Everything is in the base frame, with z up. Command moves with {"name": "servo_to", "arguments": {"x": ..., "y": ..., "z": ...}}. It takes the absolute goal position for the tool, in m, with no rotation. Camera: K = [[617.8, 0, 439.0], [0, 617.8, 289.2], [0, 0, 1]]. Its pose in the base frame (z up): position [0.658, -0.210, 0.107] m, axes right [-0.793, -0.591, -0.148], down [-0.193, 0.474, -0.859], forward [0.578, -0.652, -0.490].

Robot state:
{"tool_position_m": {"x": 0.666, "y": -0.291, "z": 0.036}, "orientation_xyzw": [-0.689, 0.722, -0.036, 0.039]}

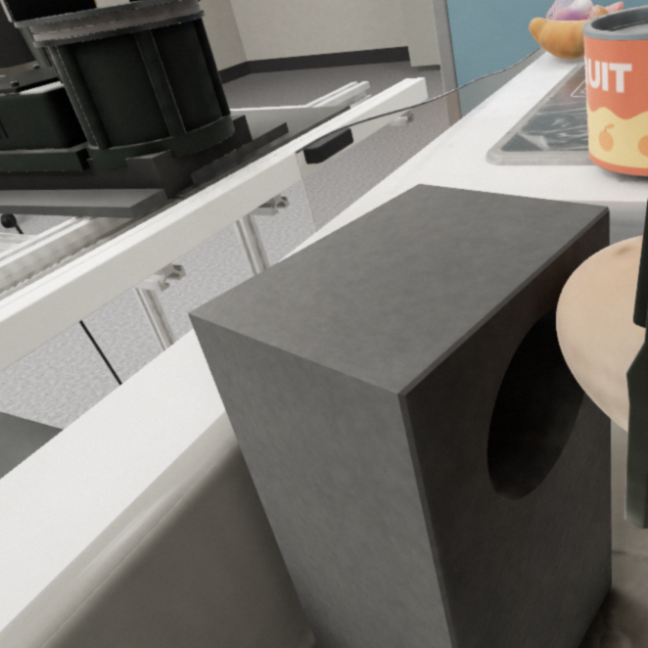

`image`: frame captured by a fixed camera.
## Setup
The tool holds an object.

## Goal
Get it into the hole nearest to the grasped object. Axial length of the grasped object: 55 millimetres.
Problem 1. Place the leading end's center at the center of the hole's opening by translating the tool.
{"name": "servo_to", "arguments": {"x": 0.667, "y": -0.282, "z": 0.018}}
